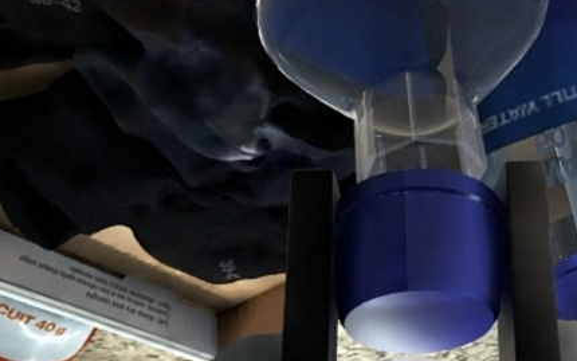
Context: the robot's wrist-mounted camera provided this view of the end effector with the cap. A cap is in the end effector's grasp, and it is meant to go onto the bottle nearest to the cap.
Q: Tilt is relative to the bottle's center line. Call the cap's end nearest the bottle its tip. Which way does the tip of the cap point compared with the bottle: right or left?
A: Right

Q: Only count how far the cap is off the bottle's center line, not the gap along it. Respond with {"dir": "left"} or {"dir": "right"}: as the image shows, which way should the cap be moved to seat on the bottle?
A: {"dir": "right"}

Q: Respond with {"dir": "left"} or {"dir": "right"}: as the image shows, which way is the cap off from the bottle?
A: {"dir": "left"}

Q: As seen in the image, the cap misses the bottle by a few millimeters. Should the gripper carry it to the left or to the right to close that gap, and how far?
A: To the right, 1.6 mm

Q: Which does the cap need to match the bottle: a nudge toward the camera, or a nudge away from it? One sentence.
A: It needs a nudge away from the camera.

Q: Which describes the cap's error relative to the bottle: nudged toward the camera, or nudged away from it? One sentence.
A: It's nudged toward the camera.
